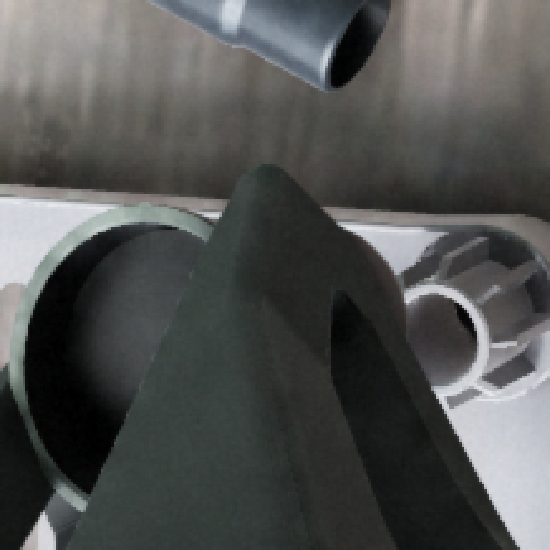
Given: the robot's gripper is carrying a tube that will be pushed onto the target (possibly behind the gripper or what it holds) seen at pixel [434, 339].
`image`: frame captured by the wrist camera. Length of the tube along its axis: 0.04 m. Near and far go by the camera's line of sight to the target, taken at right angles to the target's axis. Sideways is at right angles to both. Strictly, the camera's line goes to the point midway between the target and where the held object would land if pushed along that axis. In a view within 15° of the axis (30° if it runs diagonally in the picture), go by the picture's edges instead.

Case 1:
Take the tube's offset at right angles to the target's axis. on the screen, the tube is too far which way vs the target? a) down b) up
b
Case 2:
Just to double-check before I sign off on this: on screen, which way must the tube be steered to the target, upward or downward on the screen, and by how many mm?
Downward, 8 mm
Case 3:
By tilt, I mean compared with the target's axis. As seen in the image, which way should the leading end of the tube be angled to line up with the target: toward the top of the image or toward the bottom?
top
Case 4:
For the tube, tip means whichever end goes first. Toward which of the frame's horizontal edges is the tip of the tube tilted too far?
Toward the bottom edge
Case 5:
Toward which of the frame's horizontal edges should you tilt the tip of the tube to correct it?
Toward the top edge
